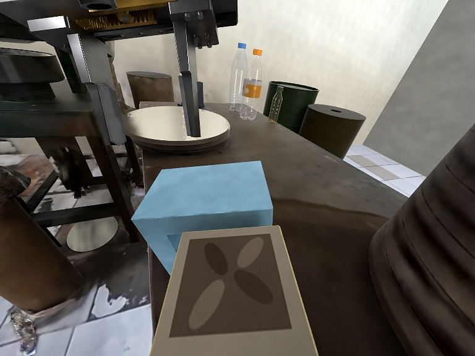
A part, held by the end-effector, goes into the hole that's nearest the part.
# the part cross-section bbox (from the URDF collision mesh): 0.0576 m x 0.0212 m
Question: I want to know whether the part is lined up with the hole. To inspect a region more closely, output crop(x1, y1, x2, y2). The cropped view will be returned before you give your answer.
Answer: crop(60, 66, 350, 356)
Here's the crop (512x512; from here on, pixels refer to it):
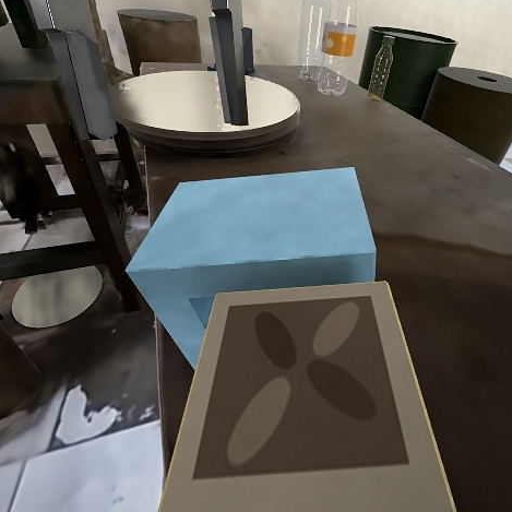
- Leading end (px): x=303, y=304
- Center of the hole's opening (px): x=266, y=309
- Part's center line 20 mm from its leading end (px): x=304, y=363
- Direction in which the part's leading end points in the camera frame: [-0.04, -0.59, 0.81]

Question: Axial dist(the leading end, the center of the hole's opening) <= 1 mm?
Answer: No
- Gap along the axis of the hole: 13 mm
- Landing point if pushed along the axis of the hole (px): x=303, y=274
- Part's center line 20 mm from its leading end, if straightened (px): x=303, y=363

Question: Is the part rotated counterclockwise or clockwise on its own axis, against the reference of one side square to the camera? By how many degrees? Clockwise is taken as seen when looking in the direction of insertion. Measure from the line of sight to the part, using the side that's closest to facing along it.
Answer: 4° counterclockwise

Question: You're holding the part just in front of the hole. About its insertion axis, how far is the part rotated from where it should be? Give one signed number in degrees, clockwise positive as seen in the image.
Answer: +2°

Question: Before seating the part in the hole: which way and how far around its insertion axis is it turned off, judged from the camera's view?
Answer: clockwise 2°

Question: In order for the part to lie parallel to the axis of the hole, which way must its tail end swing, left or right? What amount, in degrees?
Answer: 1° left

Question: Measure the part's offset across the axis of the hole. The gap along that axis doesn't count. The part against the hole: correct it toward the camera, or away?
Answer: away
